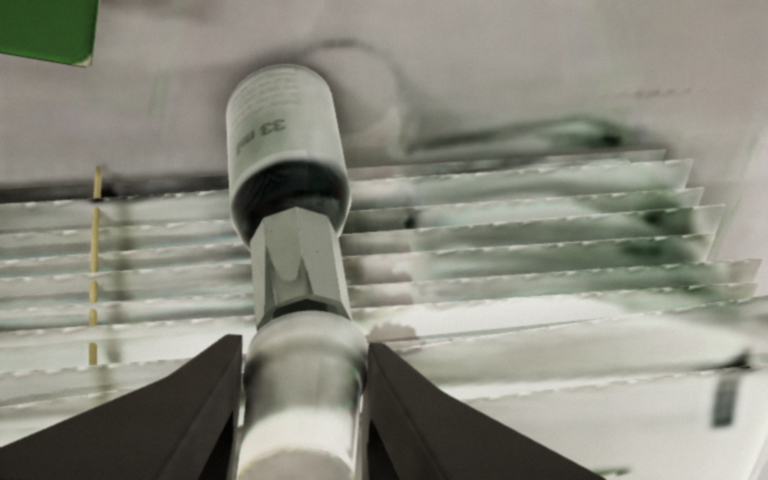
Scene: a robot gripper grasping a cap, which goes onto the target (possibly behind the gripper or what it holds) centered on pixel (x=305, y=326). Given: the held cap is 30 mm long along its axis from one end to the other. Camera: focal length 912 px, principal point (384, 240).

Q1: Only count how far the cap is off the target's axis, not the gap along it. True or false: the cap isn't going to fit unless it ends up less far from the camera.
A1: True
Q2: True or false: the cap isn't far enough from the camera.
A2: False
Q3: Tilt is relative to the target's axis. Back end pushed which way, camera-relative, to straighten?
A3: Away from the camera.
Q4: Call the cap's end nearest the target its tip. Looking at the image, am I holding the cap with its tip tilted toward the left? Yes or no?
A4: No
